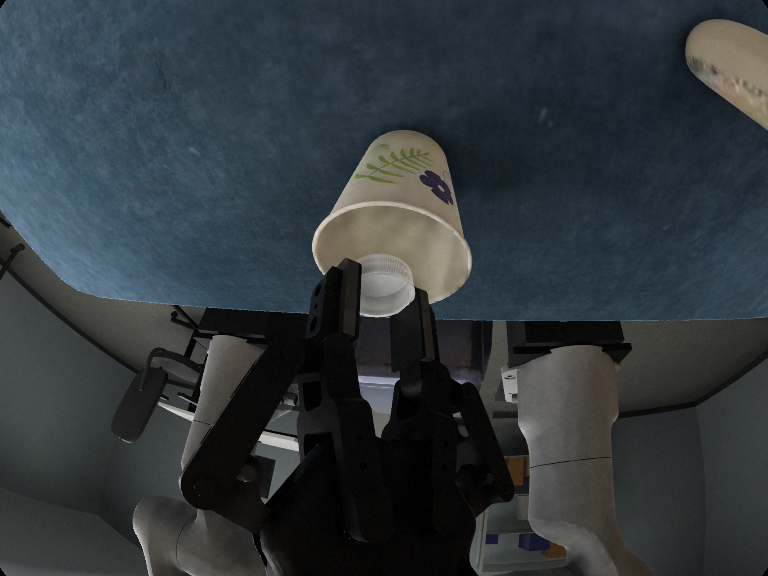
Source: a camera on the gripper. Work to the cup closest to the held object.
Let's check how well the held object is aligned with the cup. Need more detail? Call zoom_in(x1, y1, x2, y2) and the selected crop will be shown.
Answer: zoom_in(160, 70, 490, 400)
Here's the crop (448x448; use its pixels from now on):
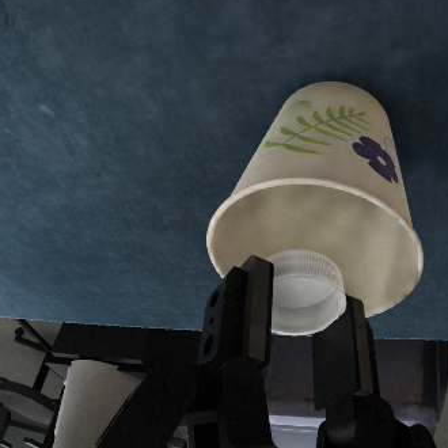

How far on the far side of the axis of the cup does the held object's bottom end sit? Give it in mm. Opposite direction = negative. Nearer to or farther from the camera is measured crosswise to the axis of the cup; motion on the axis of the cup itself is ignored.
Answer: 5.9

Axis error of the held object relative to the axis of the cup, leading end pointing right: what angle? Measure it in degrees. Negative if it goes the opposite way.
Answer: -10

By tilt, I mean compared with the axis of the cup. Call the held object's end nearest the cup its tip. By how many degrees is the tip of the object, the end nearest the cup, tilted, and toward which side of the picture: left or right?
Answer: 10° to the left

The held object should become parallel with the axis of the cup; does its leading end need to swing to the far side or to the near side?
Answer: Near side

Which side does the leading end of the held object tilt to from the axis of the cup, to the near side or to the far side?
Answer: Far side

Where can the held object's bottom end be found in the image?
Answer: [296, 278]

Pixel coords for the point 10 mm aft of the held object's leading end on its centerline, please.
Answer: [297, 300]

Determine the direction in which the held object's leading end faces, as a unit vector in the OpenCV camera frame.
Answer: [-0.06, -0.77, 0.64]

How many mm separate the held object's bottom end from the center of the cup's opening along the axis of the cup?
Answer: 3.0 mm

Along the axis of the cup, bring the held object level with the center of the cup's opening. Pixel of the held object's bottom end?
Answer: [297, 271]

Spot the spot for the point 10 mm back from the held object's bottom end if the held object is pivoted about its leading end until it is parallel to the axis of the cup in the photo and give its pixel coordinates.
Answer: [291, 301]

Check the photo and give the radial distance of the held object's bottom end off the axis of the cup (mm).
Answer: 7.7
